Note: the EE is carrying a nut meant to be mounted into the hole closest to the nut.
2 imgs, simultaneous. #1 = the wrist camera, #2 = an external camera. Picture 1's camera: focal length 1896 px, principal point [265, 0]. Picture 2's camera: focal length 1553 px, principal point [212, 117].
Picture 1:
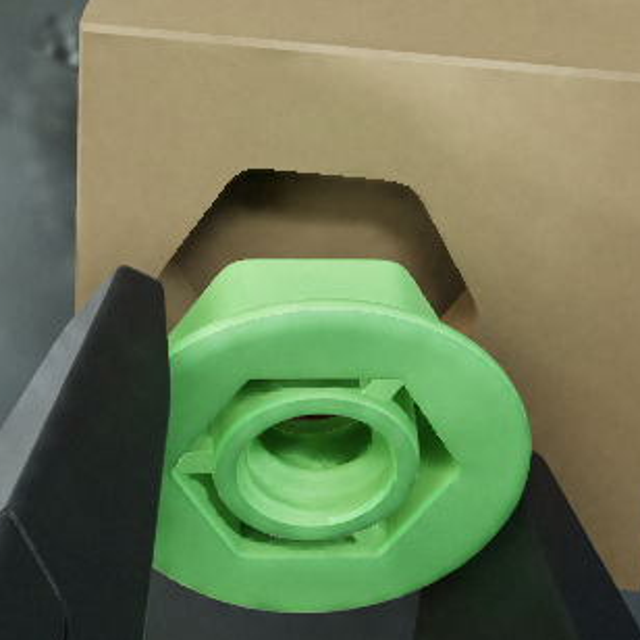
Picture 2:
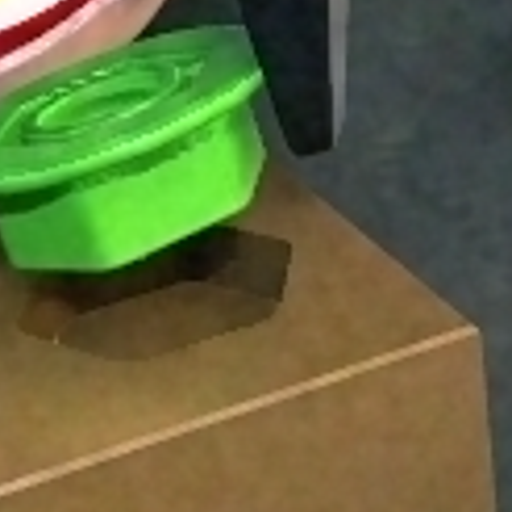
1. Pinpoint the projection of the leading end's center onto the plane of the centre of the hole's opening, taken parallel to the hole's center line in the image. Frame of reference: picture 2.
[153, 277]
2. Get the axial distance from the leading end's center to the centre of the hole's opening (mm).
7.2 mm
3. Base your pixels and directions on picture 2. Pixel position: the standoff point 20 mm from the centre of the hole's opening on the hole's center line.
[124, 93]
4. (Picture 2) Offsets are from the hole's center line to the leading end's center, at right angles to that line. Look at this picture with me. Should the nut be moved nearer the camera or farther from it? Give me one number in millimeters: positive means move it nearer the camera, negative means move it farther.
+1.7 mm
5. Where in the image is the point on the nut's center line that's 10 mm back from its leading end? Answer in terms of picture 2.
[106, 117]
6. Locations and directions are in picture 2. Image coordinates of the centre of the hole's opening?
[157, 284]
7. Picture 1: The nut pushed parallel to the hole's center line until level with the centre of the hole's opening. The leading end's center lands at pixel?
[313, 316]
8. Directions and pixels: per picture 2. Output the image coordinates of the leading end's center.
[141, 211]
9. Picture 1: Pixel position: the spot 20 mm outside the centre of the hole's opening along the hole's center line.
[299, 444]
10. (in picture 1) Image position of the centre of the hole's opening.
[316, 300]
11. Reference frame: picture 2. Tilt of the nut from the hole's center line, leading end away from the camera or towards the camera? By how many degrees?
Towards, 6°
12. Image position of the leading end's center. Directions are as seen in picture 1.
[307, 364]
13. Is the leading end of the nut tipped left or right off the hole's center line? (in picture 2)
Right
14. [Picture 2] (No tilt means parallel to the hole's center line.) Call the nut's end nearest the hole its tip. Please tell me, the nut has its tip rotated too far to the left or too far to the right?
Too far to the right.
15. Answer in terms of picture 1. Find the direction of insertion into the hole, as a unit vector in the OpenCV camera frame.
[0.09, -0.42, 0.90]
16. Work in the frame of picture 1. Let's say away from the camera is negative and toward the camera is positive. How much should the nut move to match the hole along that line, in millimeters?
+1.7 mm
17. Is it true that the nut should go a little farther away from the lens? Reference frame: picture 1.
No
